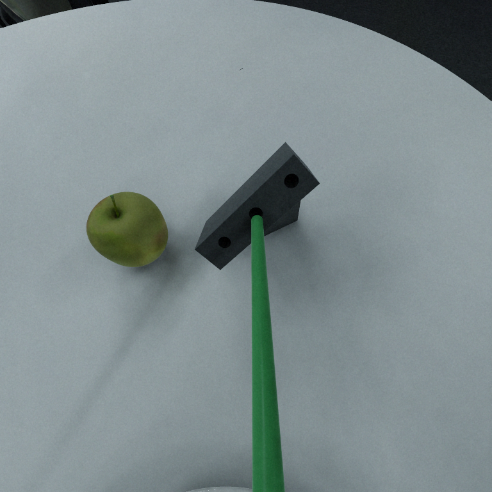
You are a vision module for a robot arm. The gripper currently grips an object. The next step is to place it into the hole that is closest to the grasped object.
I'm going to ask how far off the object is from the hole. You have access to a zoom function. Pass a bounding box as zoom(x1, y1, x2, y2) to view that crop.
zoom(210, 170, 310, 270)
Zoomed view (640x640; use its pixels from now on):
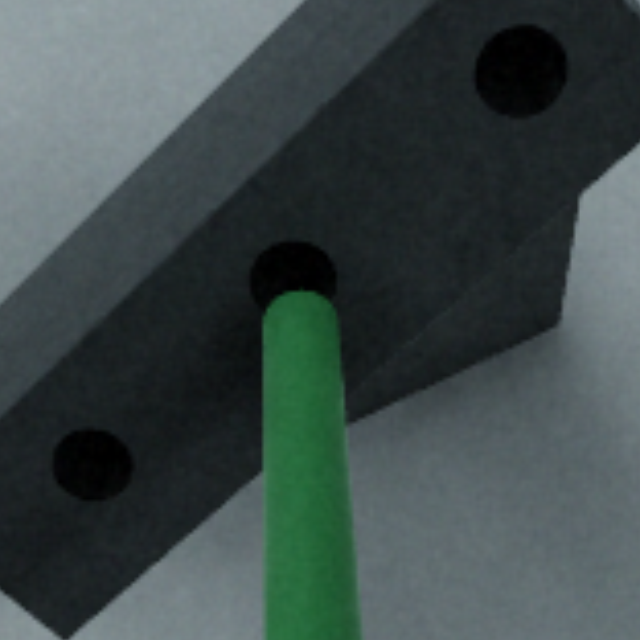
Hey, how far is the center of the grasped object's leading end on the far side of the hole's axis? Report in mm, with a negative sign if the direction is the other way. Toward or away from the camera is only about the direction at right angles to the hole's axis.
+2.7
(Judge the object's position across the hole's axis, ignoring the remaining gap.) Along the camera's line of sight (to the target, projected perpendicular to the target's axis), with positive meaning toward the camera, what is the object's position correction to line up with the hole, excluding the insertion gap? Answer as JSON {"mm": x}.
{"mm": 2.7}
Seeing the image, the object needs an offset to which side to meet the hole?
The left
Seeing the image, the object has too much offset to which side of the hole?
The right
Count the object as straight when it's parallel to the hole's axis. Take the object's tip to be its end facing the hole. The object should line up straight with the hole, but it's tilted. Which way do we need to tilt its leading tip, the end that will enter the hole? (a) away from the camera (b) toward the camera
a
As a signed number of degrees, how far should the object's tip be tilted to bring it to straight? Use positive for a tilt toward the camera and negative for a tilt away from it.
-4°
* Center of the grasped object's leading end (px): (300,324)
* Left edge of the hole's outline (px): (248,281)
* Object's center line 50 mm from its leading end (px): (312,616)
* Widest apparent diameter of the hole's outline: 88 px
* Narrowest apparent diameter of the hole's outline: 82 px
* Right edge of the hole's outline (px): (336,281)
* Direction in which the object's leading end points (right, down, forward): [0.01, -0.55, 0.83]
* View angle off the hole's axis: 22°
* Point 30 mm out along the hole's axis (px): (292,405)
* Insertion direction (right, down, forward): [0.03, -0.49, 0.87]
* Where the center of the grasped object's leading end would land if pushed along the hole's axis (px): (300,304)
